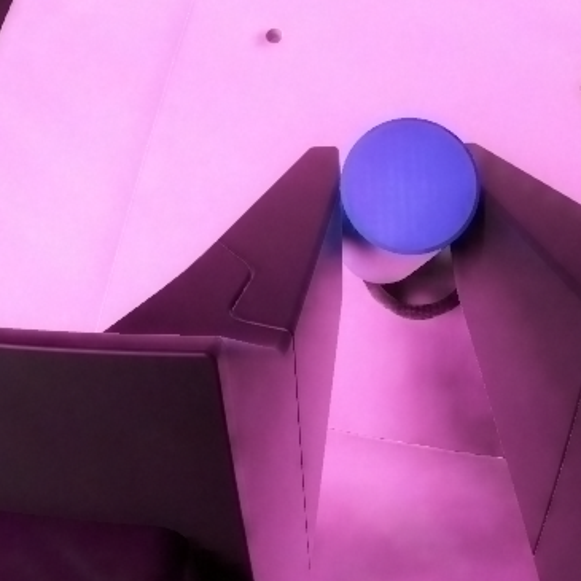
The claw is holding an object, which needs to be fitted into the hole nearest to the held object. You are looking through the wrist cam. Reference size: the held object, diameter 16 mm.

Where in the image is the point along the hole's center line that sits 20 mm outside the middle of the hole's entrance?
(424, 232)
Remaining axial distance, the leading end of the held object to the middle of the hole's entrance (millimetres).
Can't tell exactly when looking along the axis: roughly 0 to 13 mm. A look from the side would help.
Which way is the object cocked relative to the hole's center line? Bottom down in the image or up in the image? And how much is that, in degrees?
Up, 5°
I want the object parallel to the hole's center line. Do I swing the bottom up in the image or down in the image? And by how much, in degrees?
Down, 5°
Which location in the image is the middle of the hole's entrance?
(419, 257)
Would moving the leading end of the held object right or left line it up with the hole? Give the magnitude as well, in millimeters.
Right, 6.6 mm
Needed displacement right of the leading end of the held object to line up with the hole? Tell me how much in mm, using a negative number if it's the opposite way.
6.6
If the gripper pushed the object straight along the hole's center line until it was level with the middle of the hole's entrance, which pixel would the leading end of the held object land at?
(381, 240)
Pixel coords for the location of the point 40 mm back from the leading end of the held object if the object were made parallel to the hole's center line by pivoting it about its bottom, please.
(379, 171)
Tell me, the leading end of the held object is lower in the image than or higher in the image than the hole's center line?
Higher
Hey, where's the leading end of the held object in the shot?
(381, 238)
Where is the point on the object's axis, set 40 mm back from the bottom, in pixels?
(403, 198)
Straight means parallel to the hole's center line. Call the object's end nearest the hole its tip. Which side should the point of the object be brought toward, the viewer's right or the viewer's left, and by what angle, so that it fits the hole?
The viewer's right, 4°
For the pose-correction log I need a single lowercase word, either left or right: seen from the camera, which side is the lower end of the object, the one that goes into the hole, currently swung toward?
left
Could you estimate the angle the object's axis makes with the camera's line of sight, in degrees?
8°
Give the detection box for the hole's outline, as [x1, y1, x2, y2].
[371, 210, 467, 304]
